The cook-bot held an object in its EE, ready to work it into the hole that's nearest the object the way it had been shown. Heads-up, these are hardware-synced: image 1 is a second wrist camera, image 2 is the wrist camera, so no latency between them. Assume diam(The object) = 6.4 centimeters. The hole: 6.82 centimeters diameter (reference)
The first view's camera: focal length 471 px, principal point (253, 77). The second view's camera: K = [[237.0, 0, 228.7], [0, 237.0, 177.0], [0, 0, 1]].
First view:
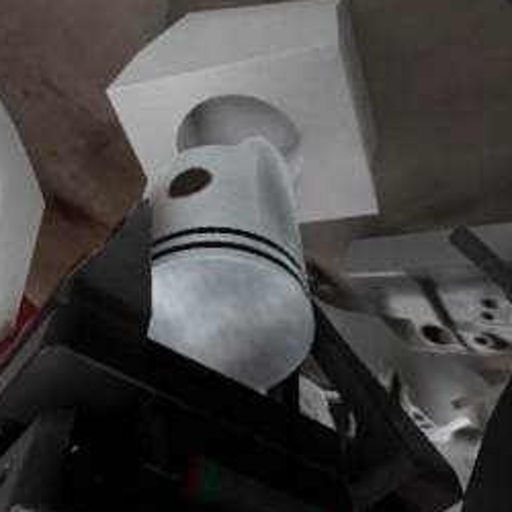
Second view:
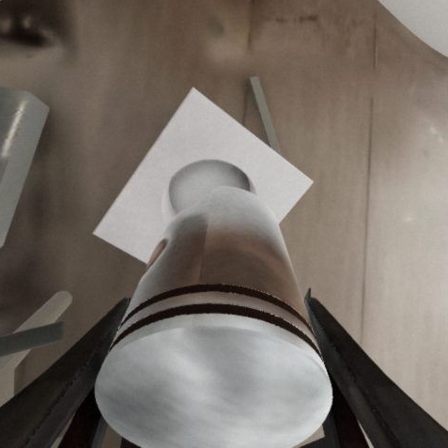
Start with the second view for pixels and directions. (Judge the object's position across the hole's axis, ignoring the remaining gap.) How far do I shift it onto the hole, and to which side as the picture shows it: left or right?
5.9 mm to the left

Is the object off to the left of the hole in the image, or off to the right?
It's off to the right.

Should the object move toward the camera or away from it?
toward

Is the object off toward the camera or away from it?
away

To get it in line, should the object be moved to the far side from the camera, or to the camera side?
To the camera side, 4.5 mm.

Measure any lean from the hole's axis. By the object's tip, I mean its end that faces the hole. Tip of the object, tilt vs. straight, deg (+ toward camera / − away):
8°

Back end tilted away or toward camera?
away

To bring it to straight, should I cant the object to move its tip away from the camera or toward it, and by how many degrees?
Tip away from the camera, 8°

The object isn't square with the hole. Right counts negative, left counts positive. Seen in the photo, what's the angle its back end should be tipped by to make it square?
-6°

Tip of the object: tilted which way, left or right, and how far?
6° to the right
